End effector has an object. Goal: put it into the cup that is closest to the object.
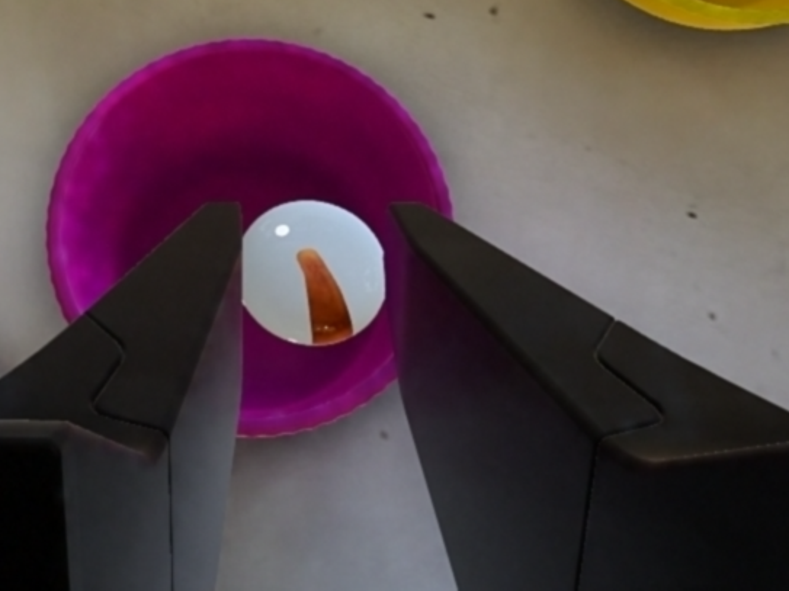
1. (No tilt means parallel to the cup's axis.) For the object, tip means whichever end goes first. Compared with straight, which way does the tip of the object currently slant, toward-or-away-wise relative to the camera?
Toward the camera

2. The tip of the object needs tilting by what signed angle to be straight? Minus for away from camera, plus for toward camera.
-12°

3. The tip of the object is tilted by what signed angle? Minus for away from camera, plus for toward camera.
+12°

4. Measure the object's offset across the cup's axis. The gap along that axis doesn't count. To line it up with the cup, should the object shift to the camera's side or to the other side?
the other side

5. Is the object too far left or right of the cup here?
right
